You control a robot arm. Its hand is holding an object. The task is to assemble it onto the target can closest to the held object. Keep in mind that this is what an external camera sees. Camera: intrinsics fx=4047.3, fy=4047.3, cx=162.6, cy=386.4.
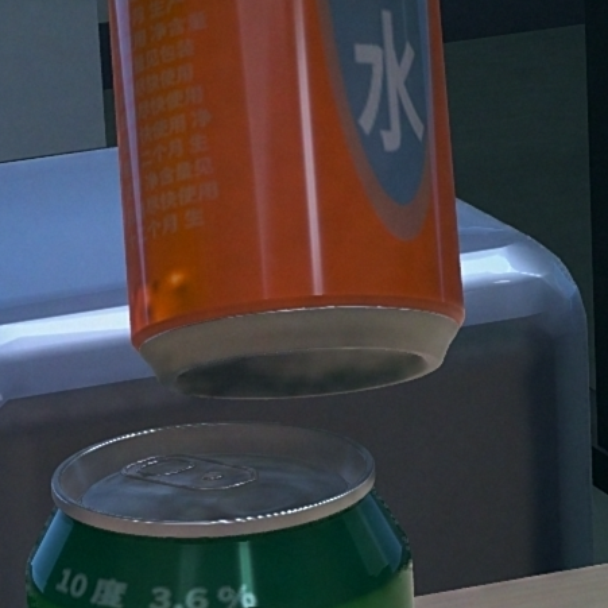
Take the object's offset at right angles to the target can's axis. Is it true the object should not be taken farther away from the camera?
Yes

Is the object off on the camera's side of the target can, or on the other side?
the other side

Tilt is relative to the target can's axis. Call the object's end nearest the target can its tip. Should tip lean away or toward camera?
away

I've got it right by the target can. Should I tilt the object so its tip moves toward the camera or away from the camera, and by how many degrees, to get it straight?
Tip away from the camera, 27°

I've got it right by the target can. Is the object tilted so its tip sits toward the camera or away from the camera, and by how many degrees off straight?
Tip toward the camera, 27°

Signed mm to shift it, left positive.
15.9 mm

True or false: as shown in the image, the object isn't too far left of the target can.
True

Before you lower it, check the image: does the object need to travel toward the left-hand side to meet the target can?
Yes
